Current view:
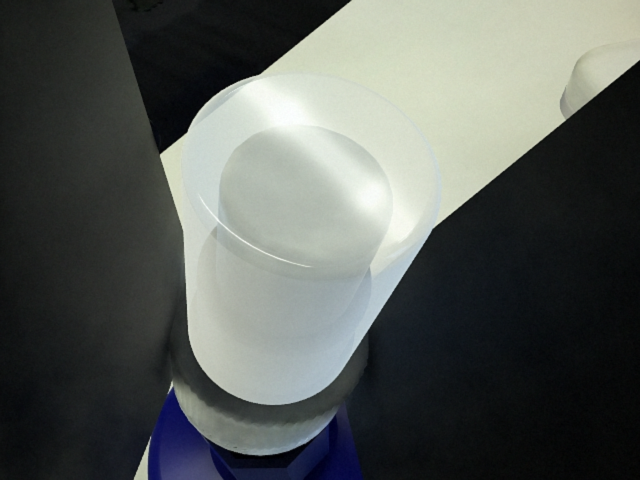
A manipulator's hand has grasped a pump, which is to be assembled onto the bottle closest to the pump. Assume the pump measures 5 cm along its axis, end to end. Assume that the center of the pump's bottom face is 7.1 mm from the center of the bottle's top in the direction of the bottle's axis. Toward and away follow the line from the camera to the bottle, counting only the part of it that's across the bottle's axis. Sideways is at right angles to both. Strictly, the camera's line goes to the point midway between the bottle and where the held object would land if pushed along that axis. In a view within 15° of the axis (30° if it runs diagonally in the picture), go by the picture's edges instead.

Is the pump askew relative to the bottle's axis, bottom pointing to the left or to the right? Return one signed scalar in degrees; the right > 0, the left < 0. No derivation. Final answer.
-10
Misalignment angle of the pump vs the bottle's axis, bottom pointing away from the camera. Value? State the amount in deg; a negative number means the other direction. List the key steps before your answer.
Bottom at (262, 362)
50 mm back along its center line: (317, 159)
If it were straight, that would be at (180, 112)
The difference has a component of 70.0 px nearer to the camera
At about 8.16 px/mm, that's 70.0 / 8.16 = 8.6 mm
Its rear end leans asin(8.6 / 50) = 10° that way, so its bottom points further from the camera
Final answer: 10
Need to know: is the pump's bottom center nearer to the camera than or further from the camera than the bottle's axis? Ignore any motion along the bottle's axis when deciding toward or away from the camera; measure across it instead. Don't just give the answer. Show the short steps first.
Bottom at (262, 362), bottle at (262, 402)
Gap along the axis ≈ 7.1 mm
Pushed straight on, it lands at (268, 380)
Its miss has a component of 18.3 px further from the camera
Scale that way ≈ 5.63 px/mm
Offset = 18.3 / 5.63 = 3.3 mm
Final answer: further
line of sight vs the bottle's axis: 22 degrees
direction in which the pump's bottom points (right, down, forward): [-0.18, 0.52, 0.83]
